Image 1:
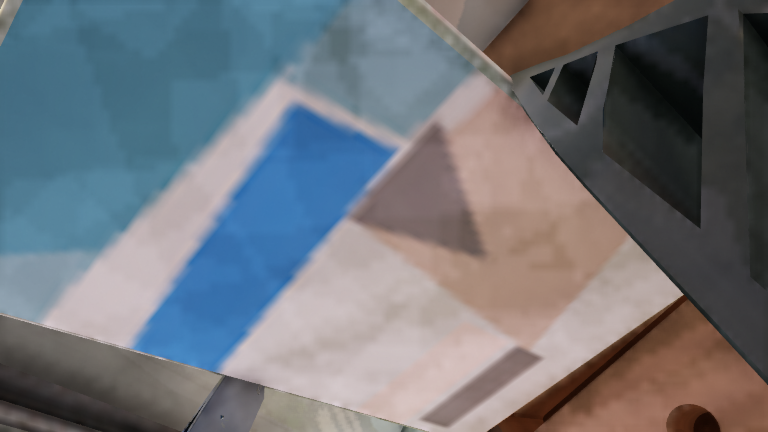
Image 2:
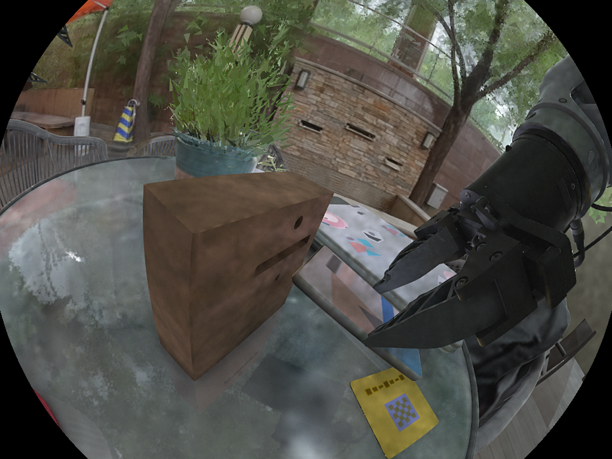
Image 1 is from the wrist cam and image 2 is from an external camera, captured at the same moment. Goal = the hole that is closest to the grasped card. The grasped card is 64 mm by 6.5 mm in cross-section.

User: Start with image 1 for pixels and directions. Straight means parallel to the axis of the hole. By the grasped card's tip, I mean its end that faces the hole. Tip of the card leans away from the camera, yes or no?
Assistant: No
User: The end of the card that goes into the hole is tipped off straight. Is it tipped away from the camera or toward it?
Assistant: toward
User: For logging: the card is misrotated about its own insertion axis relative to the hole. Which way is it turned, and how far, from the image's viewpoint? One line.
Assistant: clockwise 8 degrees
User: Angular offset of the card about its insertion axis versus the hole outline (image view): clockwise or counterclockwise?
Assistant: clockwise
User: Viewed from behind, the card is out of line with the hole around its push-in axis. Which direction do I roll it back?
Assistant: Counterclockwise
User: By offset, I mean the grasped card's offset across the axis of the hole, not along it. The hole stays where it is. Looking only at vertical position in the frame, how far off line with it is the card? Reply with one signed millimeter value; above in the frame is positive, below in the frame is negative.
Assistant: -6 mm
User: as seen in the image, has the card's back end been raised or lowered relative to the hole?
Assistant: it's been raised.
